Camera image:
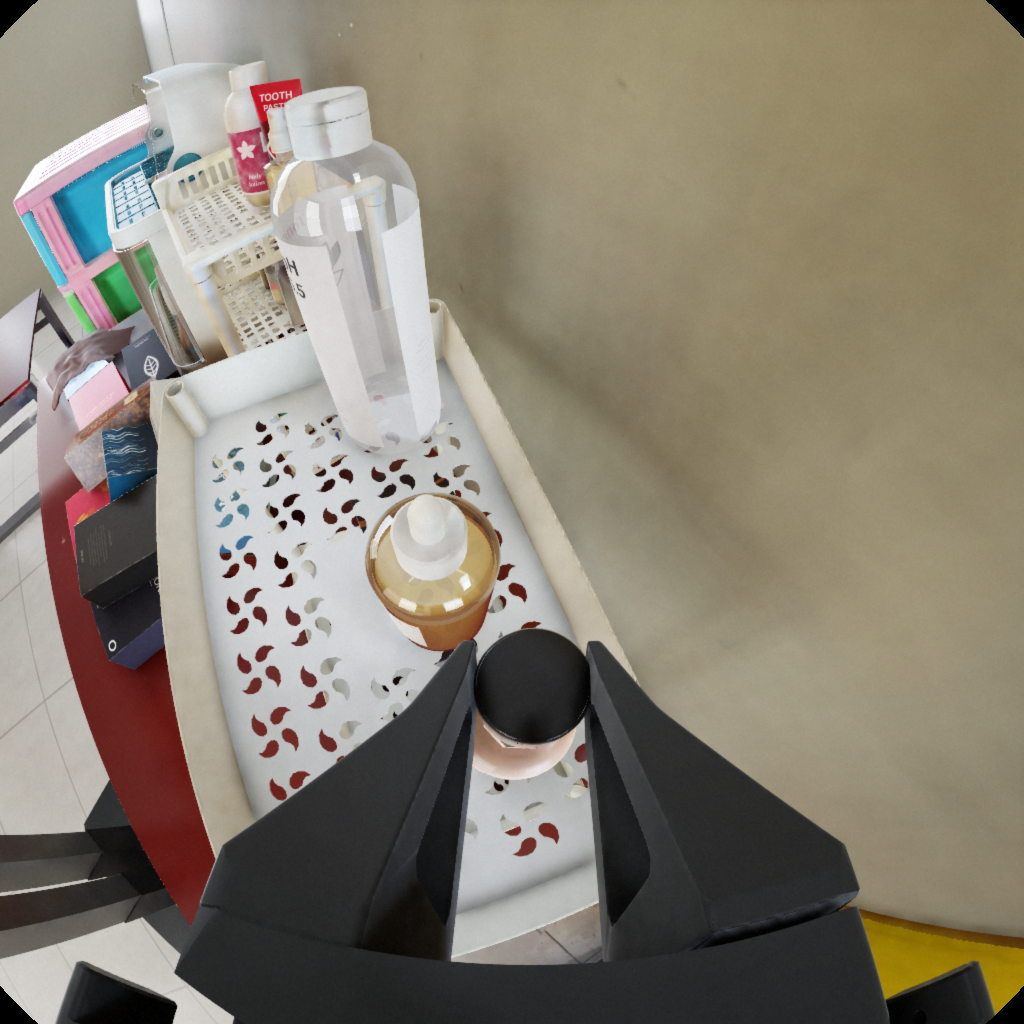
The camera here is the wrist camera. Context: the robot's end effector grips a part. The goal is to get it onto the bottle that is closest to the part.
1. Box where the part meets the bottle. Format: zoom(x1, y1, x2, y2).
zoom(450, 590, 640, 780)
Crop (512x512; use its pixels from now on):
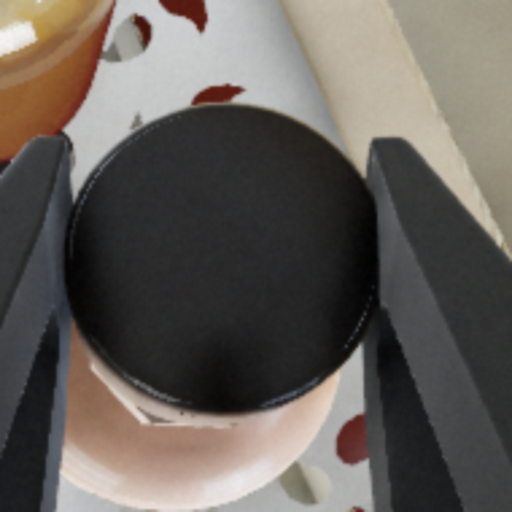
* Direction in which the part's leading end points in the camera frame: [0.02, 0.49, 0.87]
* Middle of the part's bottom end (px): (211, 289)
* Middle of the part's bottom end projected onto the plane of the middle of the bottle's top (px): (203, 296)

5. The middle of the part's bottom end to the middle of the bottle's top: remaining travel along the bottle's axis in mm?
Unclear from nearly end-on: about 0 to 13 mm. A look from the side would help.
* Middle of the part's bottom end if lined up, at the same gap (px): (205, 319)

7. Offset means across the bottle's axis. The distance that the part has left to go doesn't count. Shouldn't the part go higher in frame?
No

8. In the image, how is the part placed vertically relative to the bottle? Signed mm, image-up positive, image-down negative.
+3.0 mm
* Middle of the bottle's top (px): (197, 325)

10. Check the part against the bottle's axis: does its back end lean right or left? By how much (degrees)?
Left, 6°

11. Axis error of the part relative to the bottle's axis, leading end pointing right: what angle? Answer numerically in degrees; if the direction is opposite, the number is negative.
6
